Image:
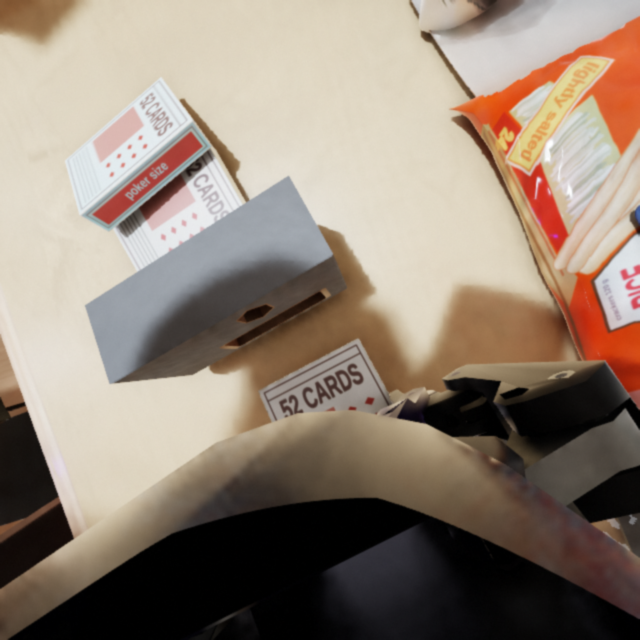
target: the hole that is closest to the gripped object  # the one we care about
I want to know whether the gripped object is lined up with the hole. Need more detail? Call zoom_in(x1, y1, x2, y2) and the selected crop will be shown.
zoom_in(180, 200, 380, 400)
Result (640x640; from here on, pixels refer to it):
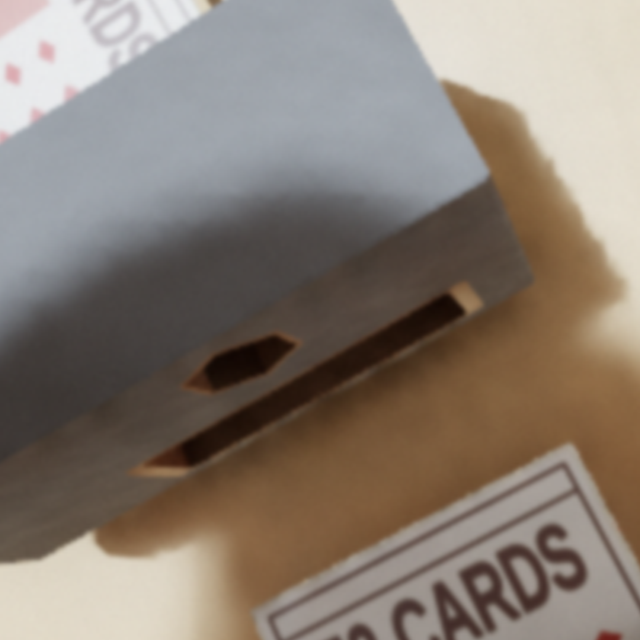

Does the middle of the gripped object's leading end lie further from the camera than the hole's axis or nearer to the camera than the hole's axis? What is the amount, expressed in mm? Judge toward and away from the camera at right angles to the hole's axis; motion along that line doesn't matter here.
Hard to tell from this view: probably between 2.0 mm nearer and 8.0 mm further. I'd look again from closer, or from another side.

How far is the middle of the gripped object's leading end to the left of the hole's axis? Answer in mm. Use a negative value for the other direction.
-6.6

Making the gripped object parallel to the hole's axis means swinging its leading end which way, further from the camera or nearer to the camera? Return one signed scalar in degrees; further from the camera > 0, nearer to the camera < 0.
+1

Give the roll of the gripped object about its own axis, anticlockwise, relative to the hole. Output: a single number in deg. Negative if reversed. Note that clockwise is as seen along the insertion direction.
-6

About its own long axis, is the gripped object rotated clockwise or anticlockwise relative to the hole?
Clockwise
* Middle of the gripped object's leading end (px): (415, 526)
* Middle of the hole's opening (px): (309, 387)
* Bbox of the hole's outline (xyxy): [140, 291, 468, 468]
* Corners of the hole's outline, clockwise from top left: (140, 465), (448, 291), (468, 313), (191, 468)
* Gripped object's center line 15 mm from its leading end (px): (452, 599)
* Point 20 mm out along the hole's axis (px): (354, 480)
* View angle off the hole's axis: 74°
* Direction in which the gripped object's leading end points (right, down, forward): [-0.45, -0.87, 0.19]
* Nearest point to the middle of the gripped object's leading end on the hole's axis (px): (383, 541)
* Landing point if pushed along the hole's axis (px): (342, 375)
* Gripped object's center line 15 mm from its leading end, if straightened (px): (451, 599)
